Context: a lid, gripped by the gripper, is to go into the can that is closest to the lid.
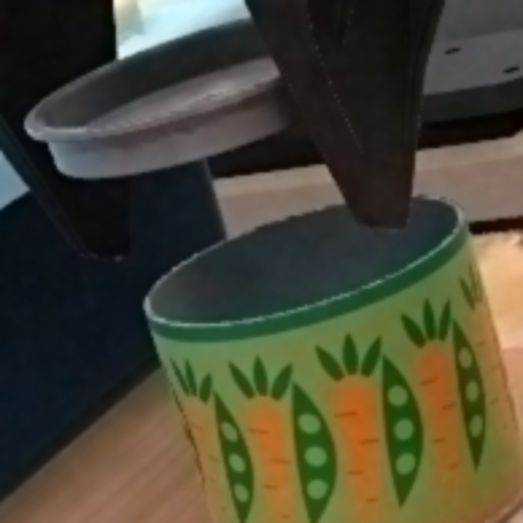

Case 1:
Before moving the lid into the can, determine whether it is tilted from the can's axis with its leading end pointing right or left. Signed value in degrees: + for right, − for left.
1

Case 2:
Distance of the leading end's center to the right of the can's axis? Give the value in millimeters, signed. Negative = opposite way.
-8.1

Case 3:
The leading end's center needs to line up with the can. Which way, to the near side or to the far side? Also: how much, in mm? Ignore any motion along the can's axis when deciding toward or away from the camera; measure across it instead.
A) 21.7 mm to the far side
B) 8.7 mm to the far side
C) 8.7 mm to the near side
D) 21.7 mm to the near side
B

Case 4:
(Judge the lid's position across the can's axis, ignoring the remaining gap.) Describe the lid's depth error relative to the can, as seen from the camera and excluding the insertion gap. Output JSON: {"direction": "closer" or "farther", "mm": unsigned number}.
{"direction": "closer", "mm": 8.7}

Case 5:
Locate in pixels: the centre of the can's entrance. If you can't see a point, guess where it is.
(303, 257)

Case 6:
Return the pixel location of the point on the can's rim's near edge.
(318, 303)

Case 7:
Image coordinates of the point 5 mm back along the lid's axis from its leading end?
(205, 89)

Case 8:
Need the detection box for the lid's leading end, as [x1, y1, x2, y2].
[58, 57, 370, 179]

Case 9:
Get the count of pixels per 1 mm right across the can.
5.3

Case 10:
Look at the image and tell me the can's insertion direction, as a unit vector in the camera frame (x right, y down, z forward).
[0.27, 0.91, 0.31]

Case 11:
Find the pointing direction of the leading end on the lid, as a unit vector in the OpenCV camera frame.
[0.29, 0.90, 0.32]

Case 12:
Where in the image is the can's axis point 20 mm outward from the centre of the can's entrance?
(273, 158)

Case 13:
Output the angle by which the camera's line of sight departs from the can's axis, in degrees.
74

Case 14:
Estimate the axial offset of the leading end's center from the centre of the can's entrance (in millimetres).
33.0

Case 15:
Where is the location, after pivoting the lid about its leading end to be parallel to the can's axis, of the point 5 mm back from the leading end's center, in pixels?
(205, 89)

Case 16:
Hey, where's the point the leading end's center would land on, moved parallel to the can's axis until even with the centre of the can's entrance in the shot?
(265, 282)
